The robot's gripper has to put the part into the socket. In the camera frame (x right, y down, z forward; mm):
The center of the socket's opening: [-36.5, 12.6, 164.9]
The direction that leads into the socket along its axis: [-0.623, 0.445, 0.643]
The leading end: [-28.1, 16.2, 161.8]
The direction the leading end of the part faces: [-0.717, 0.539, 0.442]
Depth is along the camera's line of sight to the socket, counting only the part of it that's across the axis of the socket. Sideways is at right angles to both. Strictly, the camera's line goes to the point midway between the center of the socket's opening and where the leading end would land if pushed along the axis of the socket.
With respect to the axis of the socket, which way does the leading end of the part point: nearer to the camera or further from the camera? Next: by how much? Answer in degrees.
14° nearer

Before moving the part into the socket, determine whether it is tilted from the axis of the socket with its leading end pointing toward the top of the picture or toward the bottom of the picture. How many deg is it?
0°

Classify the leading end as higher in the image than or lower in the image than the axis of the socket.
lower
